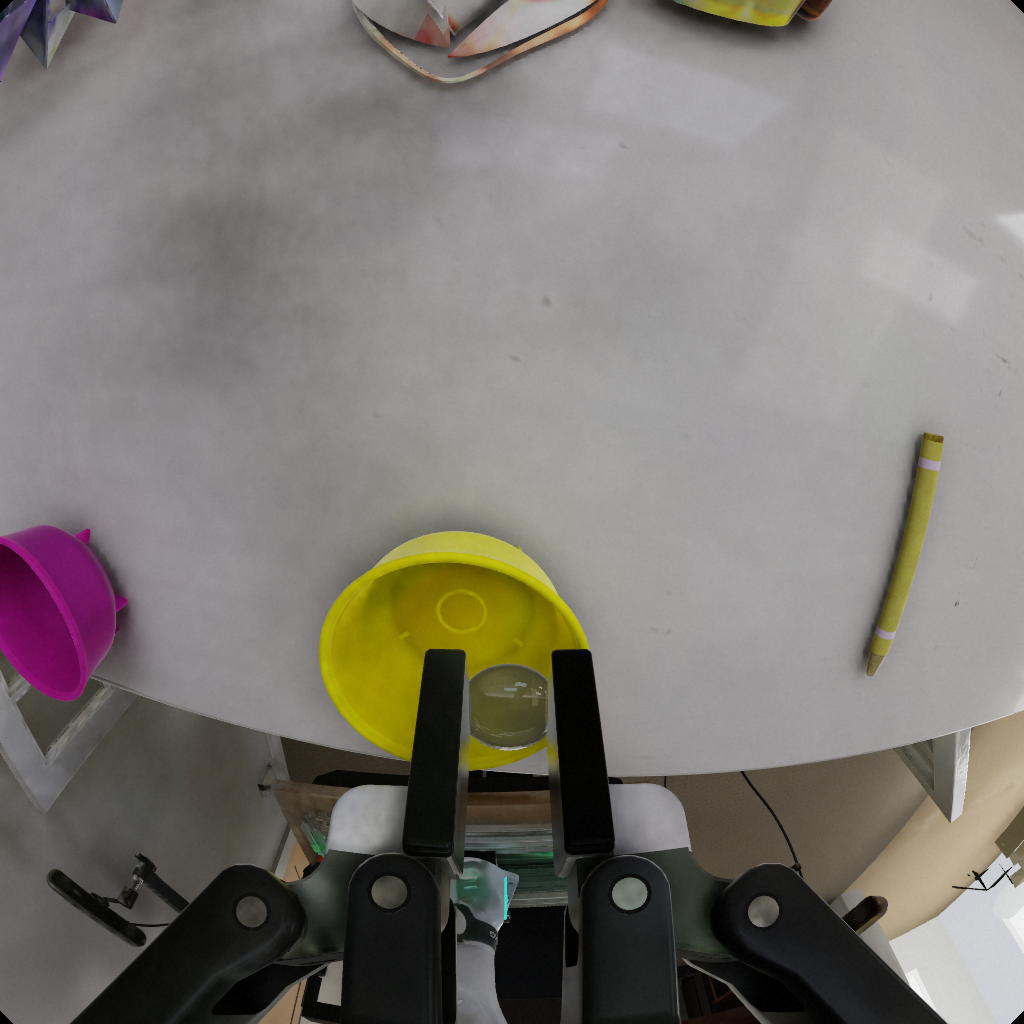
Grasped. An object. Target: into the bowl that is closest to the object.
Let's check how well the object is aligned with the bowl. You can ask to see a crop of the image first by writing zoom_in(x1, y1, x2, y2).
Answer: zoom_in(130, 390, 740, 1000)
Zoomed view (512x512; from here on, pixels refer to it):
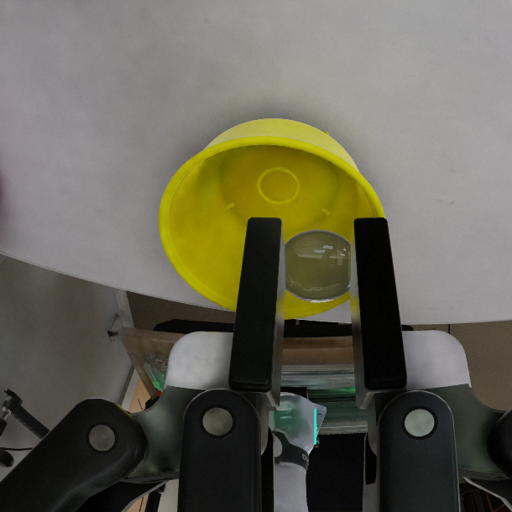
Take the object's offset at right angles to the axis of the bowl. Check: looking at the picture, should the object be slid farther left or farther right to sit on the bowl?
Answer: Farther left
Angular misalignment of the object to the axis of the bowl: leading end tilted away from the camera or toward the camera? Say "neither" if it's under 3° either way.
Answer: Away
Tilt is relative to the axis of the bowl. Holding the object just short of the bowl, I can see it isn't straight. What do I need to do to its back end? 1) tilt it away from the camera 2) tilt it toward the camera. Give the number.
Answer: 1
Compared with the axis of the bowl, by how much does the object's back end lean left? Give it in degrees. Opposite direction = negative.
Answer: +1
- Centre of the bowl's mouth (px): [270, 244]
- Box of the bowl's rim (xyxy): [164, 145, 379, 316]
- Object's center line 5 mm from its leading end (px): [318, 271]
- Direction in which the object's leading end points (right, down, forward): [-0.02, -0.14, 0.99]
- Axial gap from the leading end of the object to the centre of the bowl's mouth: 6.2 mm
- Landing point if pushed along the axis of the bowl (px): [317, 245]
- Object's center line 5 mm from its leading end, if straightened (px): [318, 274]
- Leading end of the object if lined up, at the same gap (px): [268, 260]
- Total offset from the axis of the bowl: 12.0 mm
